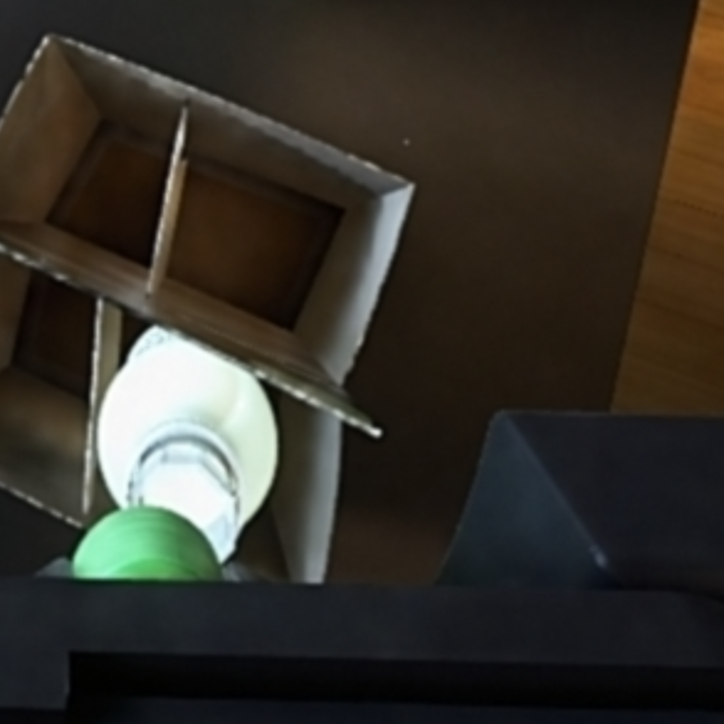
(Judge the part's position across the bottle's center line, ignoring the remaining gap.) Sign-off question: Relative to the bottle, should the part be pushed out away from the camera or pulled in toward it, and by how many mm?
In toward the camera, 5.5 mm
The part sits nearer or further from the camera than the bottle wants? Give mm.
Further, 5.5 mm.
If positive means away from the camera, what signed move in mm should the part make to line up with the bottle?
-5.5 mm
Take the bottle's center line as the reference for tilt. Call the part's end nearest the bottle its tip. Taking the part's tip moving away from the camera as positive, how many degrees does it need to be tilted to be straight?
6.4°
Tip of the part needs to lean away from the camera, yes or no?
Yes
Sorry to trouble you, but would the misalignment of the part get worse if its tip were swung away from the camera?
No
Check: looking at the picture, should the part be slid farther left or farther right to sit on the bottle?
Farther right
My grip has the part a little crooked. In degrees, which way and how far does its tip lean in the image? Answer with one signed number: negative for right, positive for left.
6.7°
